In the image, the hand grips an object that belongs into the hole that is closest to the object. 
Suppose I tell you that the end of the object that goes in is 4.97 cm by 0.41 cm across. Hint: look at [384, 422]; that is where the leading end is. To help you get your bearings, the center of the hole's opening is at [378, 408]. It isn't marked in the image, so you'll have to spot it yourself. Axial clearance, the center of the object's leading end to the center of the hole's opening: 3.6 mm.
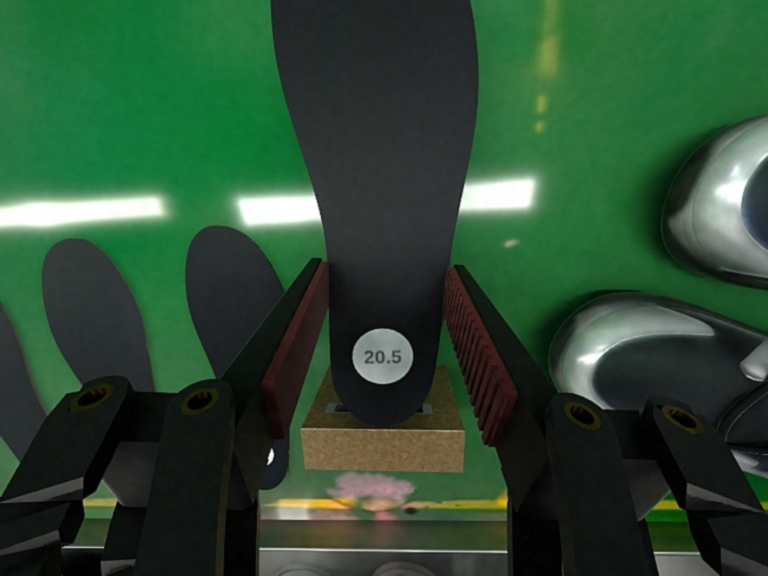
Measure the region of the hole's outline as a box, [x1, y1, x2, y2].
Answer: [333, 404, 423, 412]

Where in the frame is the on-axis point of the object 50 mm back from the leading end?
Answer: [380, 336]

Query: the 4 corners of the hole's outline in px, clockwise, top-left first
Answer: [336, 404], [422, 404], [423, 412], [333, 411]

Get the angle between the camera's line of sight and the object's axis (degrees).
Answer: 49 degrees

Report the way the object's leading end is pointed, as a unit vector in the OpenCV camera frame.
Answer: [0.04, 0.96, 0.27]

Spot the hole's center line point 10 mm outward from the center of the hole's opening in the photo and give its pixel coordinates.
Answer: [378, 393]

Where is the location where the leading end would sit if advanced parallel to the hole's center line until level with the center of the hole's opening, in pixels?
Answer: [384, 427]

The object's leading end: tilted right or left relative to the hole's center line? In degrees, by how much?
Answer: right, 1 degree

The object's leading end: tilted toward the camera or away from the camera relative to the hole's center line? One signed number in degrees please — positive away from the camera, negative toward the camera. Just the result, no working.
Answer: 0

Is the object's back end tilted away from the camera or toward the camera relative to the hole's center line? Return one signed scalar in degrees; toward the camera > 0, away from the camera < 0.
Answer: 0

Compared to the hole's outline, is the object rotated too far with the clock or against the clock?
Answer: against

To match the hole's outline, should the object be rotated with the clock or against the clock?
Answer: with

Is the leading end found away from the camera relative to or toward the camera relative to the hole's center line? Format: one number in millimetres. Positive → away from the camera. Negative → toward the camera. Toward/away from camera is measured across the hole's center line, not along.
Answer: -15.7

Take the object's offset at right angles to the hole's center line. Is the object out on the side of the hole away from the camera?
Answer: No
